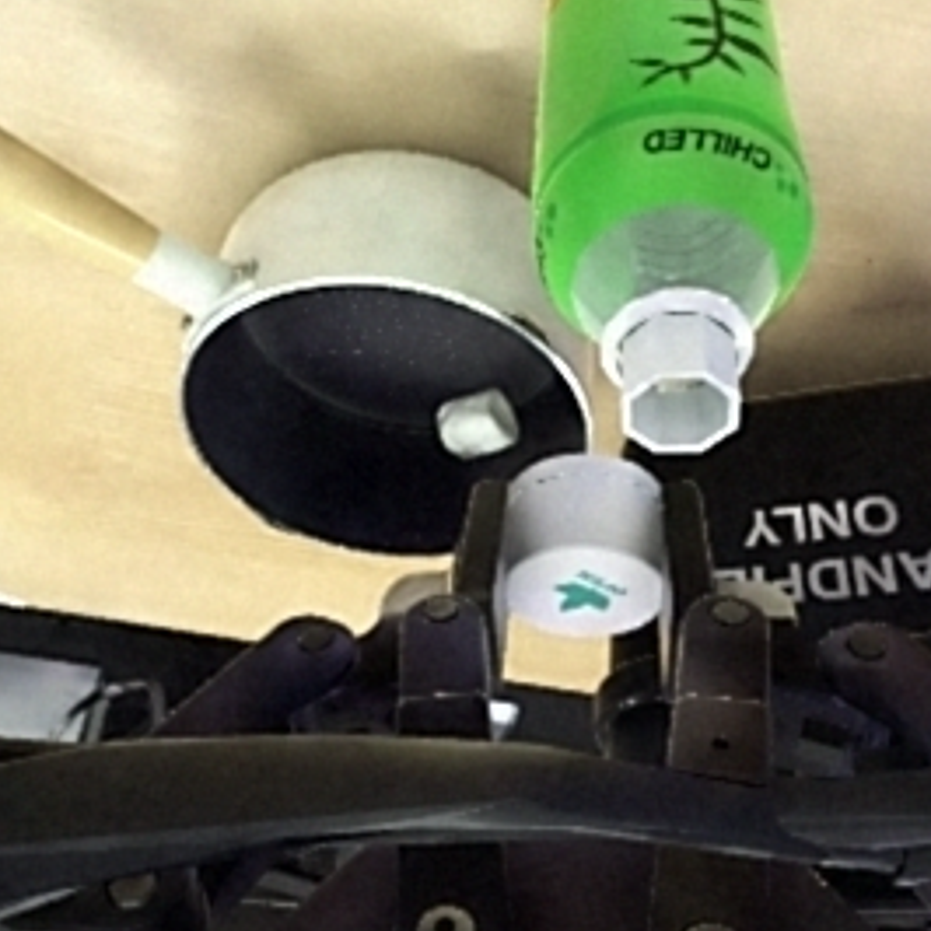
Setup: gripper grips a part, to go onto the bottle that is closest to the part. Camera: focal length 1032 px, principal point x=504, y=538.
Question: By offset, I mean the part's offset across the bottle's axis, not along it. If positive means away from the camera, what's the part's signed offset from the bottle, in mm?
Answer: -3.7 mm
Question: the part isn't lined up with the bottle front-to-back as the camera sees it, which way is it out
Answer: forward, toward the camera
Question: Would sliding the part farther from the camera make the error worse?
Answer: No
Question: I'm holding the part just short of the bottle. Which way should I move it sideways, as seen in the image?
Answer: Right.
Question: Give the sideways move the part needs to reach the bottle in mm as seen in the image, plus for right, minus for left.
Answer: +18.6 mm
